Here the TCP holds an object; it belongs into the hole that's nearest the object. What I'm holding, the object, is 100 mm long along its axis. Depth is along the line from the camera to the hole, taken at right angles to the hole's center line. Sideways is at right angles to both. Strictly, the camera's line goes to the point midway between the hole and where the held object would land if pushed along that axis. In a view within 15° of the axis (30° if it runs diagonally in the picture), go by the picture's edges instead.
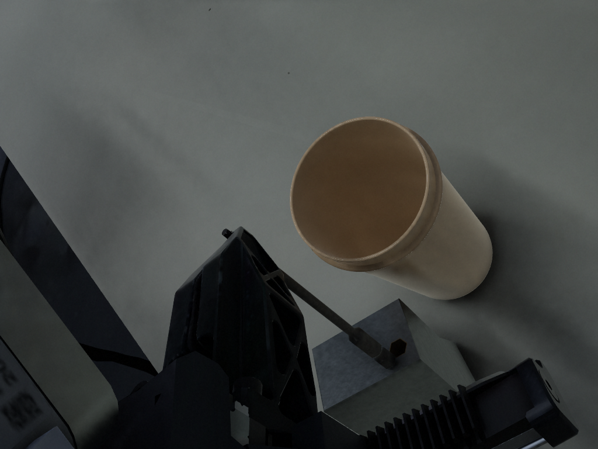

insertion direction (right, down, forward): [0.60, 0.55, 0.58]
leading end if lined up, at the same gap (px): (396, 346)
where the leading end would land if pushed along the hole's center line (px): (390, 362)
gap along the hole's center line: 0.1 cm
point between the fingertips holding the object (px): (236, 240)
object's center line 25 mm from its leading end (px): (356, 335)
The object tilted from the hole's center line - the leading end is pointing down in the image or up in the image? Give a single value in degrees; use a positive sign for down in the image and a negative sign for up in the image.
-1
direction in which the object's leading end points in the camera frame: [0.59, 0.53, 0.60]
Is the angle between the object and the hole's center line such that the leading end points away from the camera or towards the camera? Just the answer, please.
away
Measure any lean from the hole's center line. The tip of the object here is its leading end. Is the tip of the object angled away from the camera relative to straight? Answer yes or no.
yes
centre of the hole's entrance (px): (398, 347)
